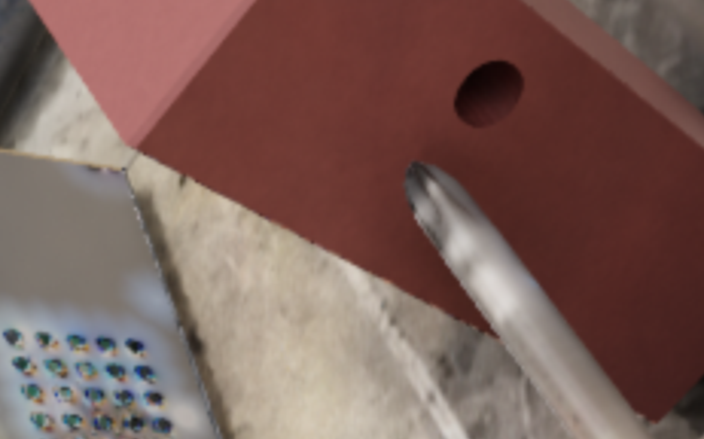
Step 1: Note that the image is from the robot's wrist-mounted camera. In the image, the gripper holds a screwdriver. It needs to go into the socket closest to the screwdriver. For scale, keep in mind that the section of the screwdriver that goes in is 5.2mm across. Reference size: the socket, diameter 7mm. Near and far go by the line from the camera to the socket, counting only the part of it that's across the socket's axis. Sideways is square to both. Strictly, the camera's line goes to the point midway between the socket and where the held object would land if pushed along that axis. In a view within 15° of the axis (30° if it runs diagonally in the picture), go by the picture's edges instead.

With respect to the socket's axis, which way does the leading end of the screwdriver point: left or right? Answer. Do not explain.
right

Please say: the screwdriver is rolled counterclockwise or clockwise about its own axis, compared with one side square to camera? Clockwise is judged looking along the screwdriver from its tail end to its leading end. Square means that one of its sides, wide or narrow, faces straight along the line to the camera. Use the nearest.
counterclockwise
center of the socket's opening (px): x=489, y=94
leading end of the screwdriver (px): x=412, y=164
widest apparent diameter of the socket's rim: 77 px
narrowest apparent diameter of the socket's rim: 56 px
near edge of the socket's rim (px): x=471, y=71
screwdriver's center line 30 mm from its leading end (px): x=574, y=388
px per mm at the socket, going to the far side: 8.0
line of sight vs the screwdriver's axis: 46°
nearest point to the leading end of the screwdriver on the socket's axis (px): x=511, y=120
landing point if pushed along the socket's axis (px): x=391, y=138
